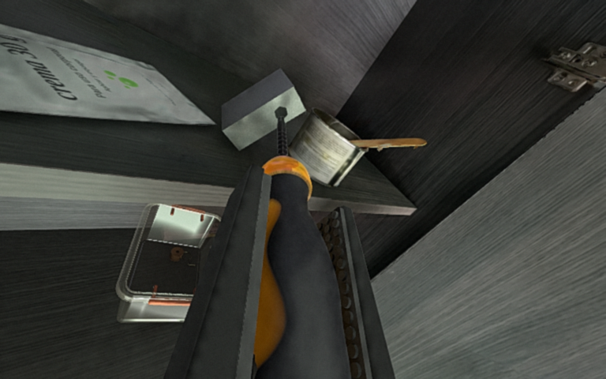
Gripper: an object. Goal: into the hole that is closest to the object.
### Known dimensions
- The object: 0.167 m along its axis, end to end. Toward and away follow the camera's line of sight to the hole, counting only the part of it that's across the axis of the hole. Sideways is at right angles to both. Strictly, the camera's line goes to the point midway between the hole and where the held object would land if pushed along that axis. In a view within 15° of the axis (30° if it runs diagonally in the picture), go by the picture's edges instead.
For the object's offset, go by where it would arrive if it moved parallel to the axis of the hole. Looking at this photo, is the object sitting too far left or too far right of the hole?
It's sitting too far left.

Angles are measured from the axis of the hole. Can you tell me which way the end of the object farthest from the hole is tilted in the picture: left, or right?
Left
